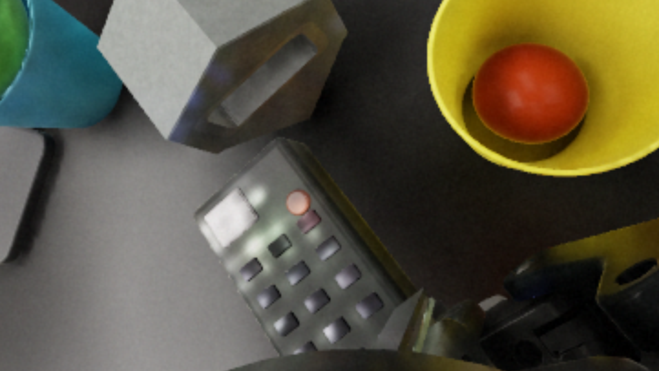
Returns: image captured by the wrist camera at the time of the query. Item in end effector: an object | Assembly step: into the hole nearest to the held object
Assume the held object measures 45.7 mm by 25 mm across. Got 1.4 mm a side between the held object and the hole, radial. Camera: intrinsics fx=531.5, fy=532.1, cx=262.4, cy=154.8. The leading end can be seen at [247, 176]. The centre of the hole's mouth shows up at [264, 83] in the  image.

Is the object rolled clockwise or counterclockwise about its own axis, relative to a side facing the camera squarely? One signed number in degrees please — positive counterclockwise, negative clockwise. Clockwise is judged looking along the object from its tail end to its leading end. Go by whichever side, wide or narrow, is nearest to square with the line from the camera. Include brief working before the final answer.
Across its leading end, its midline runs from [206, 214] to [291, 137]
Square to the camera, that would run from [197, 211] to [296, 142]
So it's rolled about 19° counterclockwise
So: 19

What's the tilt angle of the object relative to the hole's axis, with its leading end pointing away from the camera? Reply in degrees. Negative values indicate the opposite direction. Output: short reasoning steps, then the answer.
If it were straight, the object would be seen about 73° from end-on
It's seen about 68° from end-on
Its tail end leans 73 - 68 = 5° towards the camera, so its leading end points away from the camera
So: 5

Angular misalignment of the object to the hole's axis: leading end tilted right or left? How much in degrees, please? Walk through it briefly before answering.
Leading end at [247, 176]
50 mm back along its center line: [327, 292]
If it were straight, that would be at [334, 288]
The difference has a component of 7.0 px left
At about 2.99 px/mm, that's 7.0 / 2.99 = 2.3 mm
Its tail end leans asin(2.3 / 50) = 3° that way, so its leading end points right
So: right, 3°

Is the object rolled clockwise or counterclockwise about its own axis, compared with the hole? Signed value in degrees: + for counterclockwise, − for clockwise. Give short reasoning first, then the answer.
Across its leading end, its midline runs from [206, 214] to [291, 137]
Matched to the hole, that would run from [203, 214] to [293, 138]
So it's rolled about 5° counterclockwise
So: 5

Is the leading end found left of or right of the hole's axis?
left

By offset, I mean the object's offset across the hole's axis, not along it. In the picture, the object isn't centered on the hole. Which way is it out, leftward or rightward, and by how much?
Leftward, 27.0 mm
